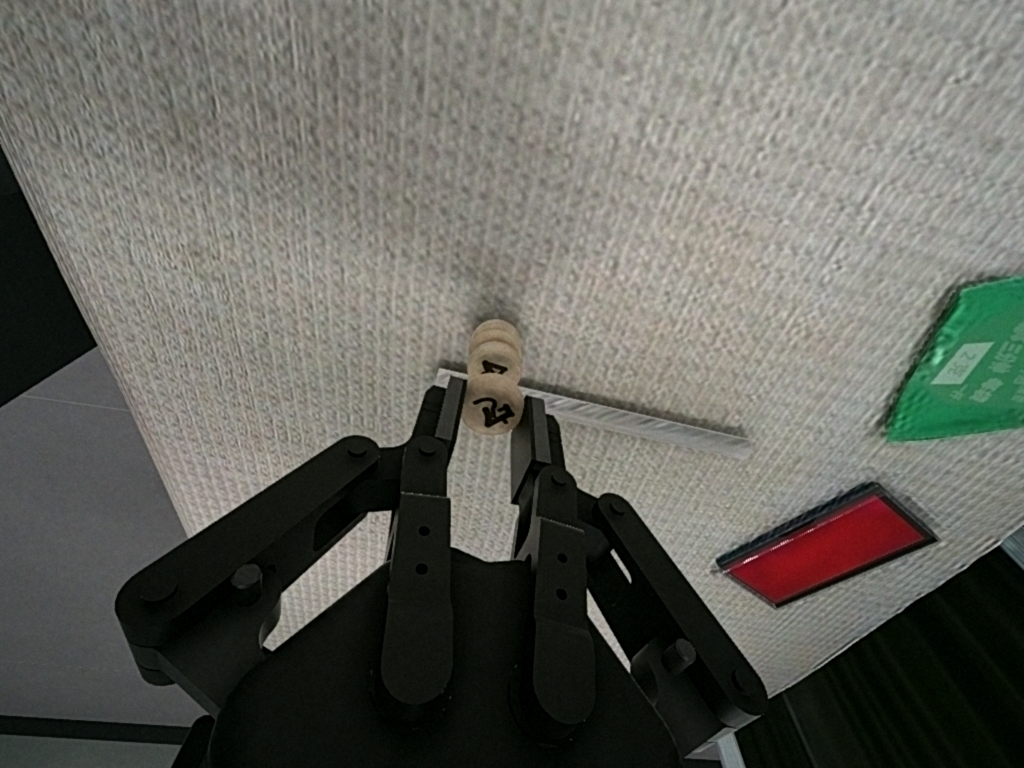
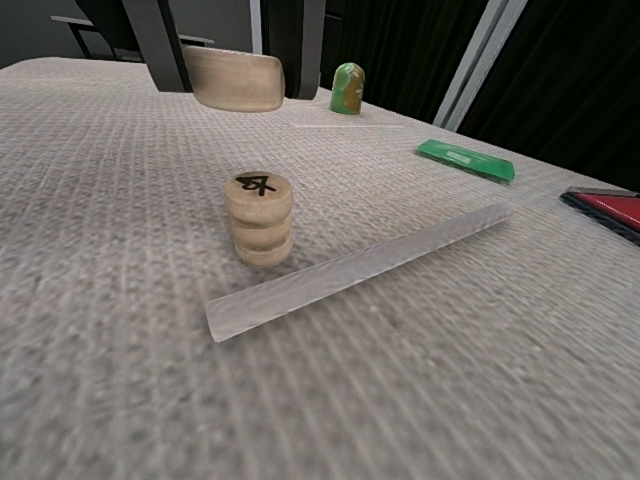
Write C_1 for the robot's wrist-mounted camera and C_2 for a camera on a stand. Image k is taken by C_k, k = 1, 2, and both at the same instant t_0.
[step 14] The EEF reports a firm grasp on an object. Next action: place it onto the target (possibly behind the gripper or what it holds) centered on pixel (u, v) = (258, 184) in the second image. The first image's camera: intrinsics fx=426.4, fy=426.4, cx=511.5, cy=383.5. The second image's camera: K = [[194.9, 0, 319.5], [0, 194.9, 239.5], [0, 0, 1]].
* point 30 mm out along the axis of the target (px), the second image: (247,76)
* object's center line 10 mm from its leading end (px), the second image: (235,58)
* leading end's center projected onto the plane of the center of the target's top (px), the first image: (494,364)
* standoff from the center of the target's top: 23 mm
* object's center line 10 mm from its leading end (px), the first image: (490,411)

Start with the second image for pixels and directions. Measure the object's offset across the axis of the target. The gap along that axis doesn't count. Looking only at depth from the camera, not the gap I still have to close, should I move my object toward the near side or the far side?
Toward the near side.

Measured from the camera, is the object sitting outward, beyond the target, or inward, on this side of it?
Outward
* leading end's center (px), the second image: (241,104)

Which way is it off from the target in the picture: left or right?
Left

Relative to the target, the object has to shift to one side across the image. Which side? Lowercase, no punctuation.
right
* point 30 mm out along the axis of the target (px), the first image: (490,418)
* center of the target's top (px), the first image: (494,375)
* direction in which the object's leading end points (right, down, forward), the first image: [0.01, -0.57, 0.82]
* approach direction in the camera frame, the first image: [0.01, -0.58, 0.81]

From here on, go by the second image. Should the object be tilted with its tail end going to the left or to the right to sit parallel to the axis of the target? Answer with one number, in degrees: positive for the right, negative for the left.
+1
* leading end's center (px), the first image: (492,396)
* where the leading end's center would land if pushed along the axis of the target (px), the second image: (251,177)

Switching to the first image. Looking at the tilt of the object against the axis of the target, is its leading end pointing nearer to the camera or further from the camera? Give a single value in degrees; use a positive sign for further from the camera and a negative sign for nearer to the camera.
+1
